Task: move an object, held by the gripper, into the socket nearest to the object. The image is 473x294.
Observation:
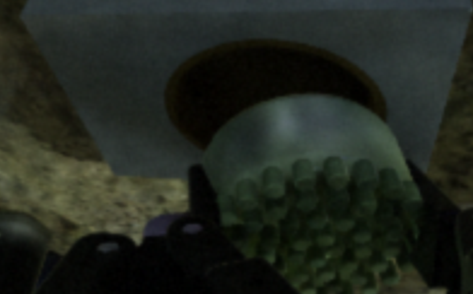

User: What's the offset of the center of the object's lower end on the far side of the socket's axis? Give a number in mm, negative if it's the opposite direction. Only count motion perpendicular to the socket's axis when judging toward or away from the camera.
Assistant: 12
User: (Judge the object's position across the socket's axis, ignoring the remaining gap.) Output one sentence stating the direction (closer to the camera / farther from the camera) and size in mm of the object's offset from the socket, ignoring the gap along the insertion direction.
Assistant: The object is 12 mm farther from the camera.
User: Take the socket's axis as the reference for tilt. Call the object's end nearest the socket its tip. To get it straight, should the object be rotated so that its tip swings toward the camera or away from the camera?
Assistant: Toward the camera
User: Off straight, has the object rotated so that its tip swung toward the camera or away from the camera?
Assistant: Away from the camera
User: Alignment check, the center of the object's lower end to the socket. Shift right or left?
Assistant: Left
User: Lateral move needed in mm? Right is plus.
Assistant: -9 mm
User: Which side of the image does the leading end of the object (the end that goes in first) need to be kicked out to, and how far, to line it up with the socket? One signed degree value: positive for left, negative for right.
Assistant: -12°
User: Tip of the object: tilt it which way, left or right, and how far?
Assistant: 12° to the right
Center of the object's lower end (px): (295, 160)
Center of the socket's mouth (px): (271, 116)
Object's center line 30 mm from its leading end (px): (312, 239)
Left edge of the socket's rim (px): (173, 106)
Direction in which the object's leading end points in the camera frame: [-0.03, -0.67, 0.74]
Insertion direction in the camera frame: [0.17, -0.81, 0.57]
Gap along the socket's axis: 8 mm
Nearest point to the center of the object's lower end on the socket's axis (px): (269, 136)
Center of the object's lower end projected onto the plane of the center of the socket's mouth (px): (296, 141)
